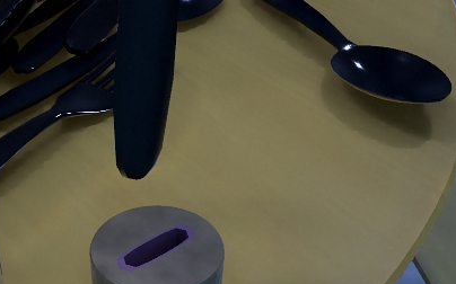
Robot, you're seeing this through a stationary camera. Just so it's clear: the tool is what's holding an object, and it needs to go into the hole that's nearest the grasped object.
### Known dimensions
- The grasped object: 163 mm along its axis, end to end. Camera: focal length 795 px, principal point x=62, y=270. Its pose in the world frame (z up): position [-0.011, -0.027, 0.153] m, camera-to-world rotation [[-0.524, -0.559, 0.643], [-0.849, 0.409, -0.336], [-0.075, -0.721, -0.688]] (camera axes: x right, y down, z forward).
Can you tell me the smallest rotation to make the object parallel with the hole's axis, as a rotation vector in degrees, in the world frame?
[0, 4, 0]
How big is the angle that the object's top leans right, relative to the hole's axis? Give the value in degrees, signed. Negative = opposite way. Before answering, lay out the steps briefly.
Leading end at x=138, y=174
30 mm back along its center line: x=144, y=39
If it were straight, that would be at x=136, y=34
The difference has a component of 7.3 px right
At about 5.88 px/mm, that's 7.3 / 5.88 = 1.2 mm
Its top leans asin(1.2 / 30) = 2° that way, so its leading end points left
So: 2
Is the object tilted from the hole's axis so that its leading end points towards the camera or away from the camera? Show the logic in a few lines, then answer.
If it were straight, the object would be seen about 53° from end-on
It's seen about 50° from end-on
Its top leans 53 - 50 = 3° towards the camera, so its leading end points away from the camera
So: Away
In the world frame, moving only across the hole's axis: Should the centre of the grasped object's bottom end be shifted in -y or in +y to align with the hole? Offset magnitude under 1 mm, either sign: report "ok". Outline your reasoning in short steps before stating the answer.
Move right ≈ 3.6 mm, along [-0.59, -0.81, 0.00]
Move away from the camera ≈ -4.1 mm, along [0.81, -0.59, 0.00]
y: 3.6 × -0.81 + -4.1 × -0.59 = -0.5 mm
So: ok
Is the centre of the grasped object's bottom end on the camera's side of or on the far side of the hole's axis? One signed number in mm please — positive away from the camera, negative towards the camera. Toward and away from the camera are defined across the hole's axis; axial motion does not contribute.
4.1
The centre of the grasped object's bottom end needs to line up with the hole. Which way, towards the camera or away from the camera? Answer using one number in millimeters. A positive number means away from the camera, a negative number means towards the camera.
-4.1
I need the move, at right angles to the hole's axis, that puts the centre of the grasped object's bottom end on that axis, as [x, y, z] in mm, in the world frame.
[-5.4, -0.5, 0.0]
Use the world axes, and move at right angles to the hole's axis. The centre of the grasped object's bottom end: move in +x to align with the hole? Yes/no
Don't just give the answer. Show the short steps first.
Move right ≈ 3.6 mm, along [-0.59, -0.81, 0.00]
Move away from the camera ≈ -4.1 mm, along [0.81, -0.59, 0.00]
x: 3.6 × -0.59 + -4.1 × 0.81 = -5.4 mm
So: No
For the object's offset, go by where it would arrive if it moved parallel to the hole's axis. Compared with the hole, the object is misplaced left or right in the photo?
Left
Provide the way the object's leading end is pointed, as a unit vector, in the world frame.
[0.07, 0.00, -1.00]
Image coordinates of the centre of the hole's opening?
x=156, y=247
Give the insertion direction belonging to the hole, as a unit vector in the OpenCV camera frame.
[0.08, 0.72, 0.69]
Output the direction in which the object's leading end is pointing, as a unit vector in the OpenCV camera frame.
[0.04, 0.68, 0.73]
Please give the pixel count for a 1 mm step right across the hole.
4.9
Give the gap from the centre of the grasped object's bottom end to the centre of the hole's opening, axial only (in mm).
15.7 mm
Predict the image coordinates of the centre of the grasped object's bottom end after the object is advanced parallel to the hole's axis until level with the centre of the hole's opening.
x=139, y=234
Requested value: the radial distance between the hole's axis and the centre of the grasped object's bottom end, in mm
5.5 mm
